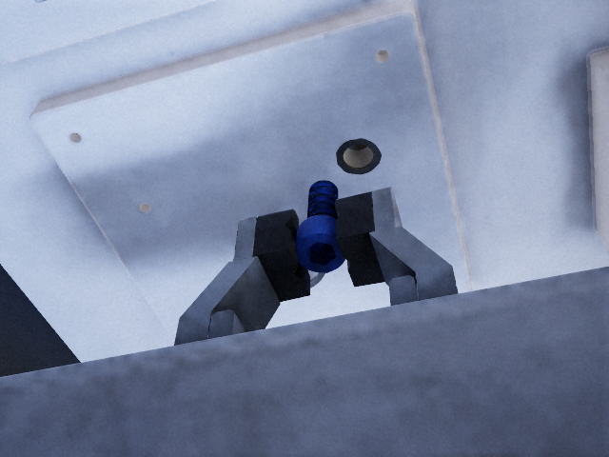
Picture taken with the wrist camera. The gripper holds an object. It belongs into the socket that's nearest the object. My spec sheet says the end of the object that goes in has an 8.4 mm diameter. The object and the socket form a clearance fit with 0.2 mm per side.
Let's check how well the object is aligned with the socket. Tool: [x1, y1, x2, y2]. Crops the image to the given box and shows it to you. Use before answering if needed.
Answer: [240, 110, 440, 310]
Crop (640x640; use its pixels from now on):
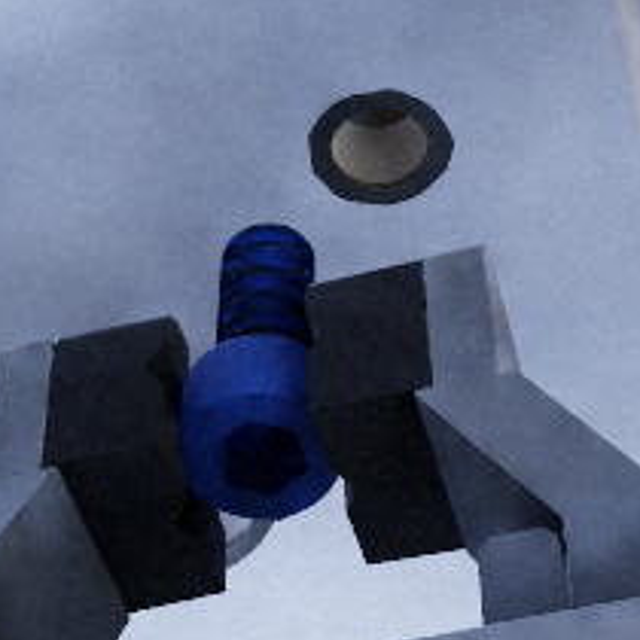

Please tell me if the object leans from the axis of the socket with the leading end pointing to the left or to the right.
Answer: right

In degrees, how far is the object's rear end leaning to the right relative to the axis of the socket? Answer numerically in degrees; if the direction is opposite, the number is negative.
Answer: -2

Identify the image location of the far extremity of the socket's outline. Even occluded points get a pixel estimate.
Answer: (379, 189)

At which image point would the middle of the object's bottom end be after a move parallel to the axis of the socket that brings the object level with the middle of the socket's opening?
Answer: (269, 182)

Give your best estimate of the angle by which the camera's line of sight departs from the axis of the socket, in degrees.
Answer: 35

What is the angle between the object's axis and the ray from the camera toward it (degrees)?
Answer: 34

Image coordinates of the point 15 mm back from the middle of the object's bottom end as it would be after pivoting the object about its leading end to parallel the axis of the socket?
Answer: (267, 369)

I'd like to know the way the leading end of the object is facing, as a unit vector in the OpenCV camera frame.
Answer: [0.07, -0.60, 0.80]

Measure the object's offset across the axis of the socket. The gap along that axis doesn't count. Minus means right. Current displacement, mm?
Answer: 10.2 mm

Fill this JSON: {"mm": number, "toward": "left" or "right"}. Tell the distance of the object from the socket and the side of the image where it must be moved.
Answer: {"mm": 10.2, "toward": "right"}

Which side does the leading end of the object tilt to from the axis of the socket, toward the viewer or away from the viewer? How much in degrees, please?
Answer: 4 degrees away

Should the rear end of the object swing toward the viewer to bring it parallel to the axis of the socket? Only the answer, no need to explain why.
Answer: no

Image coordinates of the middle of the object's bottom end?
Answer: (268, 259)

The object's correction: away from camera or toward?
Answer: Toward the camera.

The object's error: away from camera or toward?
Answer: Away from the camera.

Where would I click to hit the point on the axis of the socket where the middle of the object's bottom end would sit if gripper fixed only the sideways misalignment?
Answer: (384, 225)

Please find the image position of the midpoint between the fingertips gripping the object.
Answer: (264, 344)

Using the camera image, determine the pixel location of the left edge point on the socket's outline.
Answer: (330, 150)

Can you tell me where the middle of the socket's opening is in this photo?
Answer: (379, 149)
